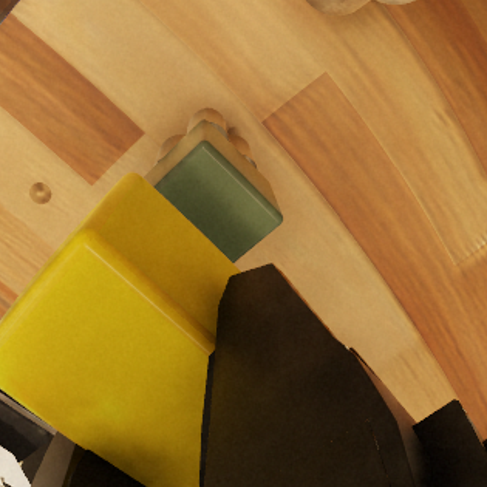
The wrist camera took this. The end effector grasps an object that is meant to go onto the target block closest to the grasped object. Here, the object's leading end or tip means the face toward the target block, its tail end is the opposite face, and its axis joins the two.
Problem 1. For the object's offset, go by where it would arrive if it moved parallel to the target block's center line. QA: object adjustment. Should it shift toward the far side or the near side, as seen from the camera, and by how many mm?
Near side, 8.7 mm

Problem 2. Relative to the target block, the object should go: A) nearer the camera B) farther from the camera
A

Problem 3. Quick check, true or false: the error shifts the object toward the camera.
False

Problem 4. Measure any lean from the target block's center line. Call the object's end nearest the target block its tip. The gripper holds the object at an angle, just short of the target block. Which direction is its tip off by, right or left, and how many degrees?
Right, 3 degrees

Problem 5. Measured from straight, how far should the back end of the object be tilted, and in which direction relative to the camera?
3°, away from the camera
